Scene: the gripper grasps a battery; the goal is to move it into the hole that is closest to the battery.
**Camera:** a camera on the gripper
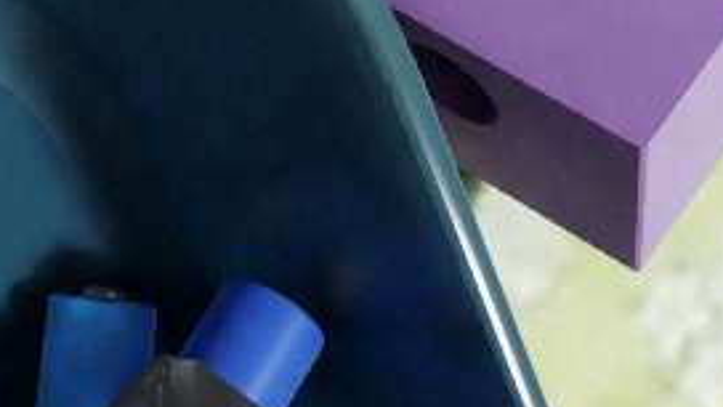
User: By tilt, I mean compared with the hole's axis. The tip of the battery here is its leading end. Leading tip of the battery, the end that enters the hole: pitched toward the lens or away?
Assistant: Away
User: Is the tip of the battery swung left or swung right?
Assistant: It's swung left.
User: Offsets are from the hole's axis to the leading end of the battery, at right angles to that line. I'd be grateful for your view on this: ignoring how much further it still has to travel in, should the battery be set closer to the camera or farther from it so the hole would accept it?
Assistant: closer
